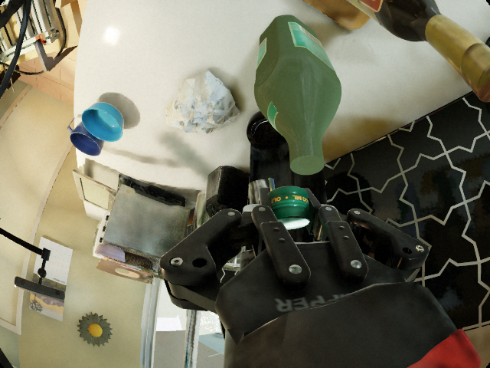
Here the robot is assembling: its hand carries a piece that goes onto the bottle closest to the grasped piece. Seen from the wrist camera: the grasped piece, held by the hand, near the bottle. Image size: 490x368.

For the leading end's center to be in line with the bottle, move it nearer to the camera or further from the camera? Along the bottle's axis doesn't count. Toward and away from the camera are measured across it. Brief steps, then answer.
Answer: Leading end at (287, 194), bottle at (307, 165)
Gap along the axis ≈ 14.5 mm
Pushed straight on, it lands at (286, 178)
Its miss has a component of 11.5 px further from the camera
Scale that way ≈ 0.72 px/mm
Offset = 11.5 / 0.72 = 16.0 mm
So: Nearer

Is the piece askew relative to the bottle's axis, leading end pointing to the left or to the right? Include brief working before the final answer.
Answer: Leading end at (287, 194)
20 mm back along its center line: (289, 219)
If it were straight, that would be at (287, 219)
The difference has a component of 1.8 px to the right
At about 1.39 px/mm, that's 1.8 / 1.39 = 1.3 mm
Its tail end leans asin(1.3 / 20) = 4° that way, so its leading end points to the left
So: Left

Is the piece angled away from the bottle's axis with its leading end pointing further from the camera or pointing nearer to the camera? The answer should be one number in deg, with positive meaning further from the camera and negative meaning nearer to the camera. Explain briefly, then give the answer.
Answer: If it were straight, the piece would be seen about 63° from end-on
It's seen about 65° from end-on
Its tail end leans 65 - 63 = 2° further from the camera, so its leading end points nearer to the camera
So: -2

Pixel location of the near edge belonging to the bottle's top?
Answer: (307, 155)

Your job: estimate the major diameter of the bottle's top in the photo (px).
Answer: 35 px

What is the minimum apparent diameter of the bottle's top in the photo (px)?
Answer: 20 px

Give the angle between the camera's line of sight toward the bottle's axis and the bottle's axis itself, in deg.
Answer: 56°

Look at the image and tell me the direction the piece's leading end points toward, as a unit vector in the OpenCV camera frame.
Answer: [0.02, -0.88, 0.47]

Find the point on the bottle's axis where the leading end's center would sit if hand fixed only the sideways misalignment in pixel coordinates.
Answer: (308, 183)
